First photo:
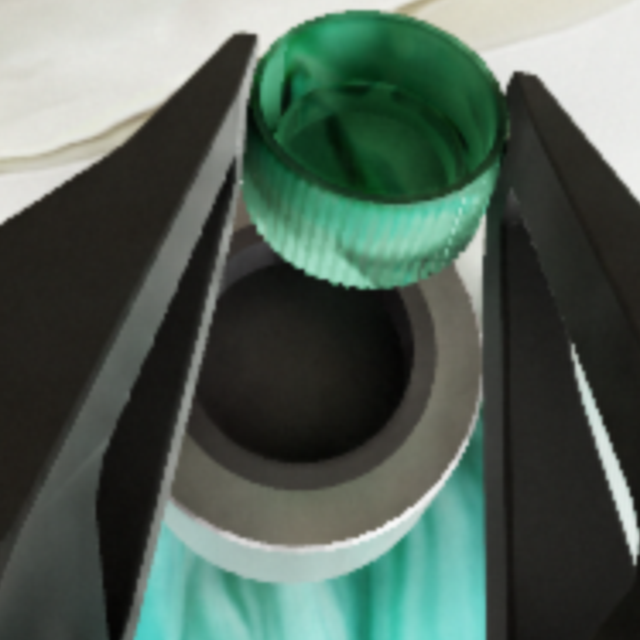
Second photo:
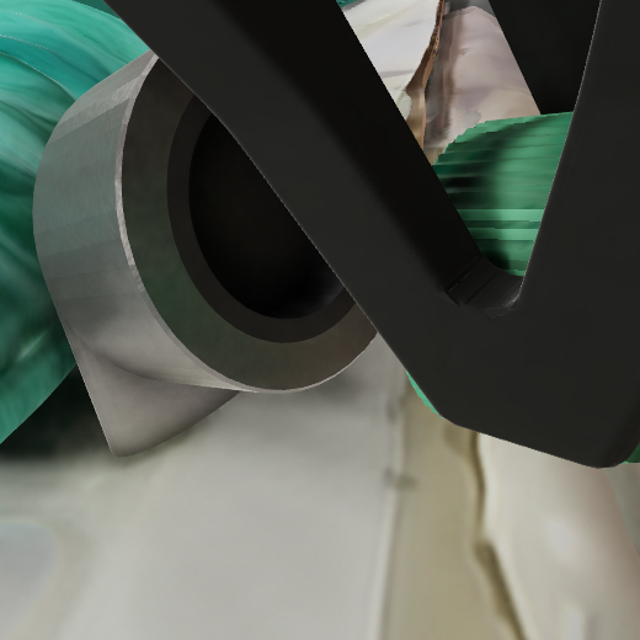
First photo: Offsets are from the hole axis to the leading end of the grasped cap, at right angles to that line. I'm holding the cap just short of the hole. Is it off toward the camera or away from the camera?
It's off away from the camera.
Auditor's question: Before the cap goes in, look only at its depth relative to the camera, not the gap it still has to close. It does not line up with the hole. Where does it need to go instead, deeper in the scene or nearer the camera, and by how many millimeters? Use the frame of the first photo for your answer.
Nearer the camera, 11.4 mm
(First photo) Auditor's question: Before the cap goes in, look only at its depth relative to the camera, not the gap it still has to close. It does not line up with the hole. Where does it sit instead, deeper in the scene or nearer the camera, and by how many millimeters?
Deeper in the scene, 11.4 mm
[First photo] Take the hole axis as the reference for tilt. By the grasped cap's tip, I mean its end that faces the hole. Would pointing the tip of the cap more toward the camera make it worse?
Yes
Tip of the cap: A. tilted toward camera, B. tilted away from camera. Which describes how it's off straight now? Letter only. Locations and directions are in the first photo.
A
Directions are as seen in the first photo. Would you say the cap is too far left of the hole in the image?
No
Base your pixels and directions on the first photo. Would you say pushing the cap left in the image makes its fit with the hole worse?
No
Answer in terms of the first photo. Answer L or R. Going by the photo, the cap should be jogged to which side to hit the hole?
L
